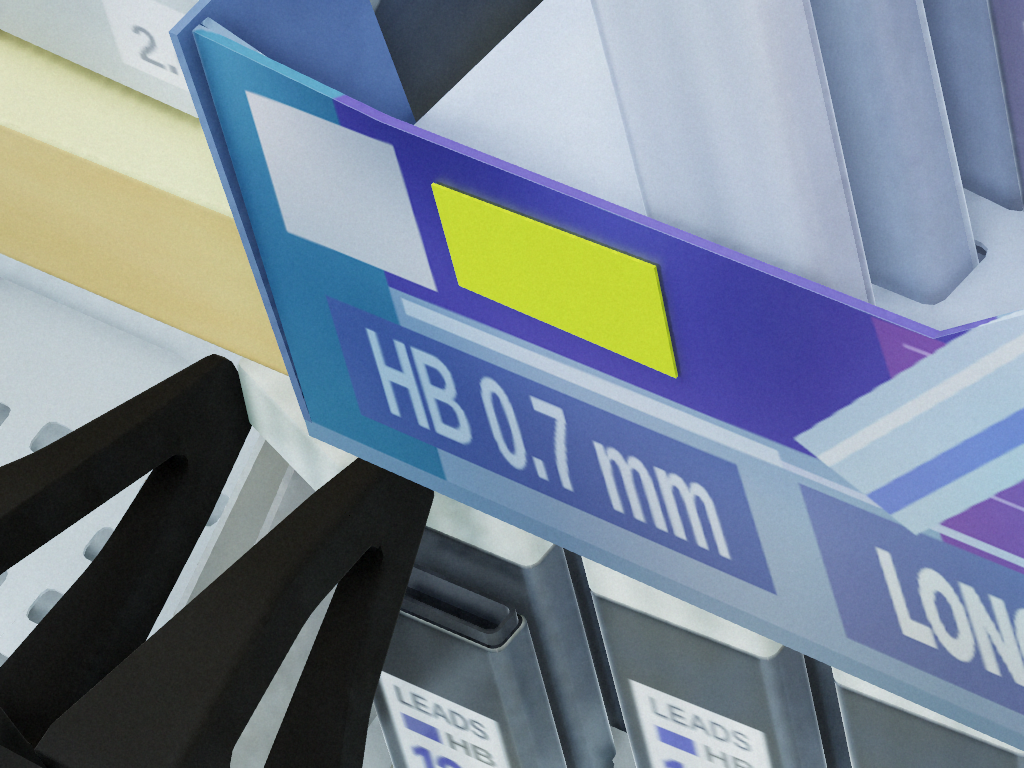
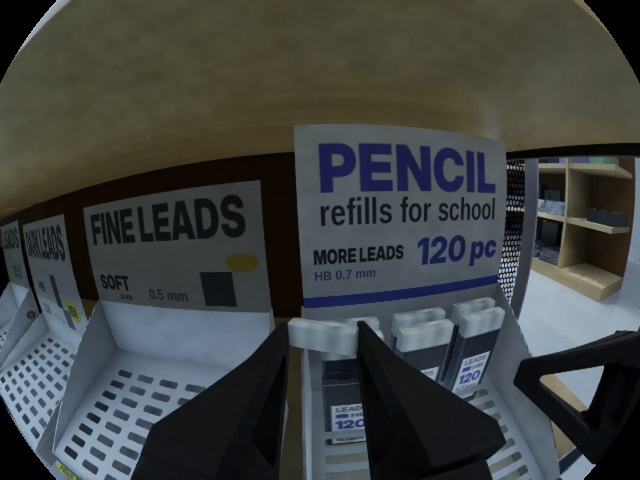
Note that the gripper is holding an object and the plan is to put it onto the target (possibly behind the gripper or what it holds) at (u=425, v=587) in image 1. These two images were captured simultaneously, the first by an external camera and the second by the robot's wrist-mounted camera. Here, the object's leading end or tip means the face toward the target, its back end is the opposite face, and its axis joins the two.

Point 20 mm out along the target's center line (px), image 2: [354, 344]
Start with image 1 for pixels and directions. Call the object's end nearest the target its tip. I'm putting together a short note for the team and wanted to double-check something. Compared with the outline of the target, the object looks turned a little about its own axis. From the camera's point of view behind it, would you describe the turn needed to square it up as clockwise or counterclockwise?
Counterclockwise
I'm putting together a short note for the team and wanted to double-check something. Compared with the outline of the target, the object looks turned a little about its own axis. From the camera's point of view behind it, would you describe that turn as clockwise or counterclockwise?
Clockwise
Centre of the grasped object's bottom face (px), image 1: [322, 463]
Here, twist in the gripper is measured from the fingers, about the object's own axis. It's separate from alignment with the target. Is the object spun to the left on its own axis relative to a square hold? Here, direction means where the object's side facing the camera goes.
Yes
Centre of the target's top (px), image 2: [352, 374]
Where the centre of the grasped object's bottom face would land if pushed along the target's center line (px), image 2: [323, 376]
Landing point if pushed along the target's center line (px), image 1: [350, 553]
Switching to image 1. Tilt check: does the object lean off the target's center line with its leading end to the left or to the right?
Left
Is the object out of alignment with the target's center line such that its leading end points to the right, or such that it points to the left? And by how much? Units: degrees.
4° left
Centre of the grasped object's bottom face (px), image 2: [322, 347]
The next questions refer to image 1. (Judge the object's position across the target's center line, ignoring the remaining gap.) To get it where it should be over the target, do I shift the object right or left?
right
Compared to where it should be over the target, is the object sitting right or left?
left
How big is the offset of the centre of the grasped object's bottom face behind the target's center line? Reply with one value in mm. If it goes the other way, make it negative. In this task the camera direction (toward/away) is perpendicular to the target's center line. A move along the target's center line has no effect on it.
11
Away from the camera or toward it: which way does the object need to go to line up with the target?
toward
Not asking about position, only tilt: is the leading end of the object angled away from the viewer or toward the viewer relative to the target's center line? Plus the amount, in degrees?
2° toward
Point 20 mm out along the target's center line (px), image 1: [398, 493]
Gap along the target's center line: 19 mm
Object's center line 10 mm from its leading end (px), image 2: [322, 328]
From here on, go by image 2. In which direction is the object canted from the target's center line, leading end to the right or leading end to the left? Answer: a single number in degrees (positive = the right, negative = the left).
0
